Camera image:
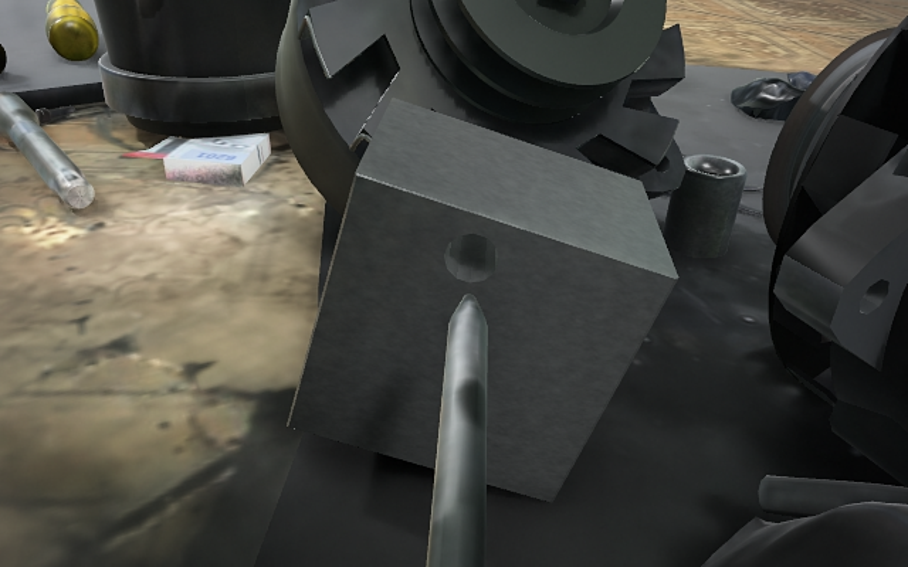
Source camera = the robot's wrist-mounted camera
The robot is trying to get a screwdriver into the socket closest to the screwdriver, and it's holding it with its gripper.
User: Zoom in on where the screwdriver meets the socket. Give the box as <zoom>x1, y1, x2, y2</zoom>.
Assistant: <zoom>340, 110, 650, 420</zoom>
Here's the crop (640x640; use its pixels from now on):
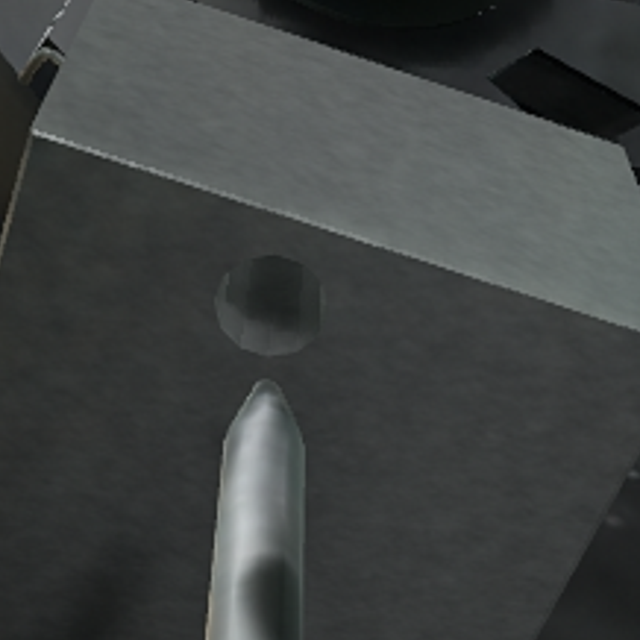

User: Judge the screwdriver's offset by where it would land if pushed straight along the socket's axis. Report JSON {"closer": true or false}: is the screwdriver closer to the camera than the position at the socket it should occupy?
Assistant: {"closer": true}

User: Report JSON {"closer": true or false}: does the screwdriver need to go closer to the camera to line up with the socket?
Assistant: {"closer": false}

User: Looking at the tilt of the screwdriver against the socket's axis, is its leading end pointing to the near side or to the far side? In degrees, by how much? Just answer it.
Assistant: Far side, 1°

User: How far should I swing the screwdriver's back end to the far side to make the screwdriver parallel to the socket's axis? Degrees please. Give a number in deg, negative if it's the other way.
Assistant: 1

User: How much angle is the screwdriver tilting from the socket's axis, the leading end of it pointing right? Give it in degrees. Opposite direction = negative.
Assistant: -1

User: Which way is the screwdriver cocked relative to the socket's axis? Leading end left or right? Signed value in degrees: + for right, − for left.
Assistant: -1

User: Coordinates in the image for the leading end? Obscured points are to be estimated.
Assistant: x=266, y=389

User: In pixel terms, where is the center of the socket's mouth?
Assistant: x=271, y=306

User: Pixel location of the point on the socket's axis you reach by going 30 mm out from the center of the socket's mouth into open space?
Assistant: x=253, y=480

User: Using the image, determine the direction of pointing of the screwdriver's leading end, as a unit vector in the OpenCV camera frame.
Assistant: [0.04, -0.49, 0.87]

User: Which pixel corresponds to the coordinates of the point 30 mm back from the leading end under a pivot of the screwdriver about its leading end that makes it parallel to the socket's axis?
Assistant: x=243, y=622

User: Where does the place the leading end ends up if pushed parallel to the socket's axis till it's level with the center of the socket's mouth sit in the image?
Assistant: x=279, y=263

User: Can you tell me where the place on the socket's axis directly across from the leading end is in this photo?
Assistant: x=257, y=437
